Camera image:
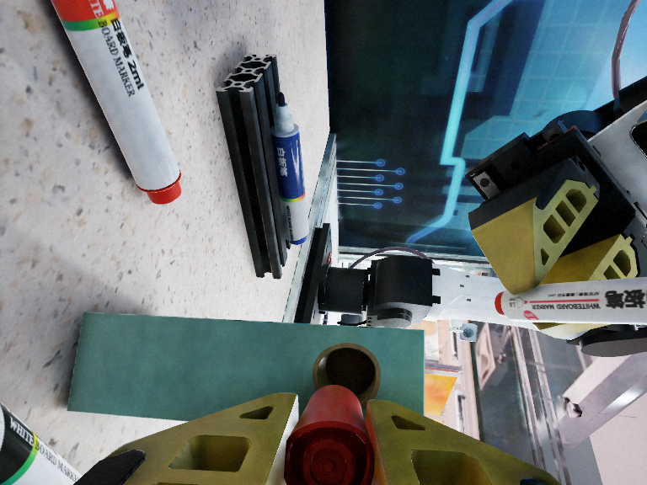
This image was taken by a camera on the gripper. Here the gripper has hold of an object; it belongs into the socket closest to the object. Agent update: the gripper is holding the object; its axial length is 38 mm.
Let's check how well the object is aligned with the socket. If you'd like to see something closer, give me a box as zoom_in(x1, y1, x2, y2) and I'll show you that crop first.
zoom_in(240, 275, 450, 485)
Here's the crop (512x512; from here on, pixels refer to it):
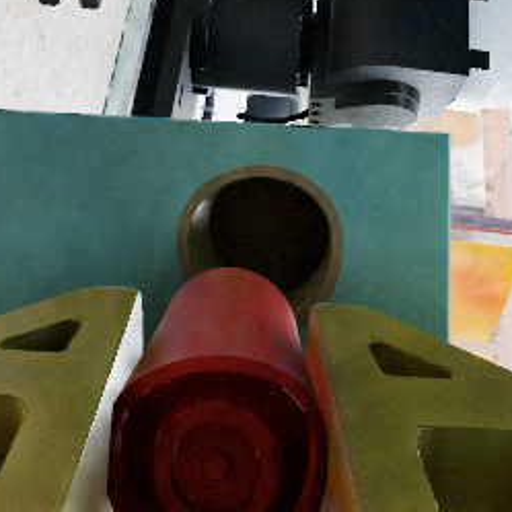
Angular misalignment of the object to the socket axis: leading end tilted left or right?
left
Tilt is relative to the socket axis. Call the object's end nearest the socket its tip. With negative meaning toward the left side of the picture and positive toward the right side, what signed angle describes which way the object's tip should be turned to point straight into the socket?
+4°
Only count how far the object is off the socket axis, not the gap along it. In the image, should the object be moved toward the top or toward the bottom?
Top
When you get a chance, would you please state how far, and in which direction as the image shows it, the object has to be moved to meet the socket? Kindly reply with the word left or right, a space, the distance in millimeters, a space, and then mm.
right 3.2 mm
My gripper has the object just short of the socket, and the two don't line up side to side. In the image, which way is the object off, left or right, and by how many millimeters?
Left, 3.2 mm
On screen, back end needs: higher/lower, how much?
Higher, 3°
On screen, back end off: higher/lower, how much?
Lower, 3°
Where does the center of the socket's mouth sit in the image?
(259, 249)
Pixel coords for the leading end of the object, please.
(229, 337)
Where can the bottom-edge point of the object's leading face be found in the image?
(230, 409)
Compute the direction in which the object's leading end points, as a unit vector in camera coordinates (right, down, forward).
[0.05, 0.15, 0.99]
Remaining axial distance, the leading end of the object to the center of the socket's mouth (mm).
Hard to tell from nearly end-on: probably 0 to 11 mm. A side view would help.
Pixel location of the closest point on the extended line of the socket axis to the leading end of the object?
(256, 254)
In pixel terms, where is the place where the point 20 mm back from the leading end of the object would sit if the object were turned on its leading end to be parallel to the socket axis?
(209, 381)
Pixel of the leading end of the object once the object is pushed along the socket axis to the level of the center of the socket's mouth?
(233, 328)
